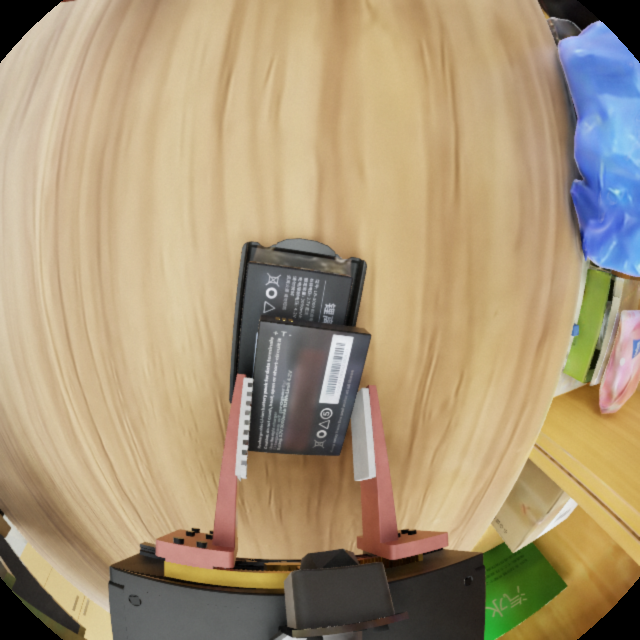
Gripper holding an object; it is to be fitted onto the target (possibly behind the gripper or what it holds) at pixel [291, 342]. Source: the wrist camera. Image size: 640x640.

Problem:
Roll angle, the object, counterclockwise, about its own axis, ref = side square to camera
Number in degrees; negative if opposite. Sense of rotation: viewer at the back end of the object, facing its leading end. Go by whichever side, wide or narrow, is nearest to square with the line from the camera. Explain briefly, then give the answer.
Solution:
Across its leading end, its midline runs from (252, 383) to (349, 392)
Square to the camera, that would run from (254, 397) to (350, 378)
So it's rolled about 19° clockwise
So: -19
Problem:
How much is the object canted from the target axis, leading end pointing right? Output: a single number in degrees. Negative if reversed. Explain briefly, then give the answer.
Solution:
Leading end at (302, 388)
10 mm back along its center line: (304, 399)
If it were straight, that would be at (304, 399)
The difference has a component of 0.2 px left
At about 2.19 px/mm, that's 0.2 / 2.19 = 0.1 mm
Its back end leans asin(0.1 / 10) = 1° that way, so its leading end points right
So: 1
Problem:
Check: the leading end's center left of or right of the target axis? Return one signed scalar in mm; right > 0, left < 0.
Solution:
0.5
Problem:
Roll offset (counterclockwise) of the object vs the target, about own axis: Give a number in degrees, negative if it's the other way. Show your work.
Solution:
Across its leading end, its midline runs from (252, 383) to (349, 392)
Matched to the target, that would run from (252, 384) to (350, 391)
So it's rolled about 1° clockwise
So: -1
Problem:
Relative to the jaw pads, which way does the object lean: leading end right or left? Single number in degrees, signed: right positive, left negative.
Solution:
0
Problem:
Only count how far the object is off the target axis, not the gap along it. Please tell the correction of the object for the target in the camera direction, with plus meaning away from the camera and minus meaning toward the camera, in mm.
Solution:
-23.3 mm
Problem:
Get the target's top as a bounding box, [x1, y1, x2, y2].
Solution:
[235, 261, 354, 407]
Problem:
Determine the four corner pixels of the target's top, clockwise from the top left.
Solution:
(247, 261), (354, 276), (329, 407), (235, 400)
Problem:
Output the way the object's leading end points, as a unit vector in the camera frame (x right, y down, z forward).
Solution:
[-0.16, -0.26, 0.95]
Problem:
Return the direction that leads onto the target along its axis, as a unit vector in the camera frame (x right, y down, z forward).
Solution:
[-0.17, -0.26, 0.95]
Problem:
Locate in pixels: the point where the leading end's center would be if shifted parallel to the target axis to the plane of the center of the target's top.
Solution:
(301, 384)
